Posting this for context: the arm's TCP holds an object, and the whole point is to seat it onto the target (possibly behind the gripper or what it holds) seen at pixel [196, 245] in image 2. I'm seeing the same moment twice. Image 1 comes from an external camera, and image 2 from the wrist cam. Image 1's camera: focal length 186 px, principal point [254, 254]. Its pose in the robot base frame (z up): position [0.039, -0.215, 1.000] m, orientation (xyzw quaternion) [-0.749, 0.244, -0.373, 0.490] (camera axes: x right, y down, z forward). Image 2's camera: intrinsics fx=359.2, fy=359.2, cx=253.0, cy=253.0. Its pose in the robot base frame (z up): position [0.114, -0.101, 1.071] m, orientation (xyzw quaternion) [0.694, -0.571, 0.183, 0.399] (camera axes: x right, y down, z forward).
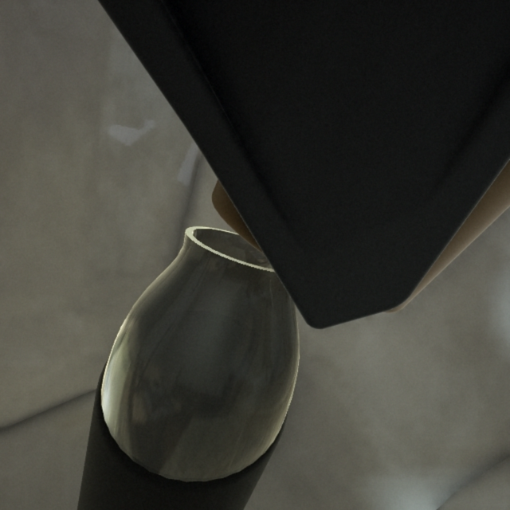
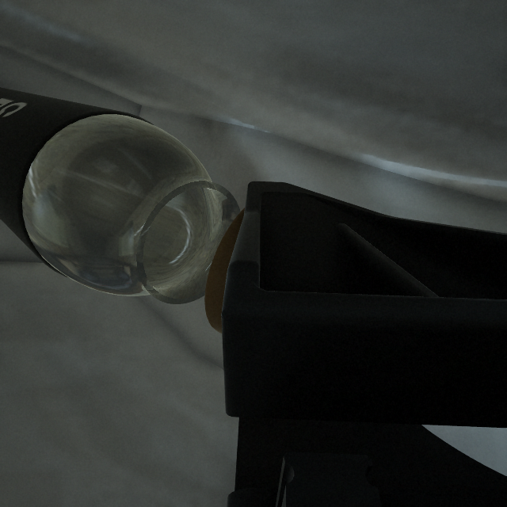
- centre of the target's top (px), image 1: [247, 246]
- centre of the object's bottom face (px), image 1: [300, 241]
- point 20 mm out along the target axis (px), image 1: [266, 188]
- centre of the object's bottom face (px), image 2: [251, 263]
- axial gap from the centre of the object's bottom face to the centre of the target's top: 8.7 mm
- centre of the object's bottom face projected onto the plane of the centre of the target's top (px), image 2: [234, 254]
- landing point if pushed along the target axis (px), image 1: [288, 271]
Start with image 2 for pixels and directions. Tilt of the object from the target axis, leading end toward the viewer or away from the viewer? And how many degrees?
11.7 degrees toward
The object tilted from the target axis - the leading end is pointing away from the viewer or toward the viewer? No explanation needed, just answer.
toward
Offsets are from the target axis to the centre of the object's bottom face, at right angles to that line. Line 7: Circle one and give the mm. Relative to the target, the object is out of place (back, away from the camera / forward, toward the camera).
Back, away from the camera, 18.6 mm
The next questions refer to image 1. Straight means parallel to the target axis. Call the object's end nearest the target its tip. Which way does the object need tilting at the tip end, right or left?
Right
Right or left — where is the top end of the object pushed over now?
It is pushed over to the right.
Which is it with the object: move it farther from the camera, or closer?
Move it farther from the camera, 11.8 mm.
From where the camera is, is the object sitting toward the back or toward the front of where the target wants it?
front
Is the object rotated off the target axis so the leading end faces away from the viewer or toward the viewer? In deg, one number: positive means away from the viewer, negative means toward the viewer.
7.0
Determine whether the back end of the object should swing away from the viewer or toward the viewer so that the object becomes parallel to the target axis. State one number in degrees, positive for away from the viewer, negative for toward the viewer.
7.0
